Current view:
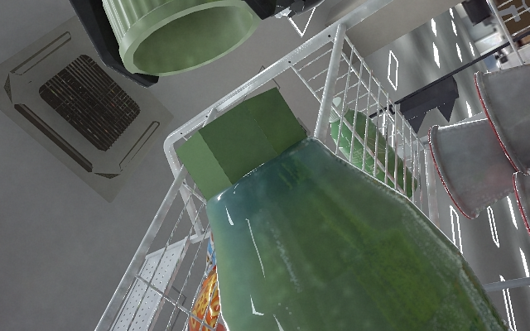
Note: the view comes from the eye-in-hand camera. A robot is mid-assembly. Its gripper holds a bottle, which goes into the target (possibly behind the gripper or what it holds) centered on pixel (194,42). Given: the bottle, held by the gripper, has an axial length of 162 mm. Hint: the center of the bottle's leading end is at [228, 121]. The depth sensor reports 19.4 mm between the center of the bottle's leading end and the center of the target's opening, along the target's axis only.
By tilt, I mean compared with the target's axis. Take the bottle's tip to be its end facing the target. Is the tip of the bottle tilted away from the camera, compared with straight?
No
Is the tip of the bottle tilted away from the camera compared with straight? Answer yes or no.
no
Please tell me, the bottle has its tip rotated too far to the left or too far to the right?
Too far to the left.
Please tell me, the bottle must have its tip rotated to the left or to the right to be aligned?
To the right.
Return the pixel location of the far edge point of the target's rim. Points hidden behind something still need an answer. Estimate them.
[203, 62]
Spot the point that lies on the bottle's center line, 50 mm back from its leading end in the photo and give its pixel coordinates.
[351, 312]
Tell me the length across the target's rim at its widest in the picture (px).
127 px
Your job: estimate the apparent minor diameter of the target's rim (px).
52 px
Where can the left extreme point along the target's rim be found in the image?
[135, 66]
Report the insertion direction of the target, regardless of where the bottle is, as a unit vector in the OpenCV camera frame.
[-0.40, -0.91, 0.07]
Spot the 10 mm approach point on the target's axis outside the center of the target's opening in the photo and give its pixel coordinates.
[211, 82]
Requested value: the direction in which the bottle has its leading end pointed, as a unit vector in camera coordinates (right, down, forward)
[-0.54, -0.84, 0.00]
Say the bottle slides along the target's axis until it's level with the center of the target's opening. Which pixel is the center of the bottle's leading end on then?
[194, 42]
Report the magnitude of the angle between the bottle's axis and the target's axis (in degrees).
10 deg
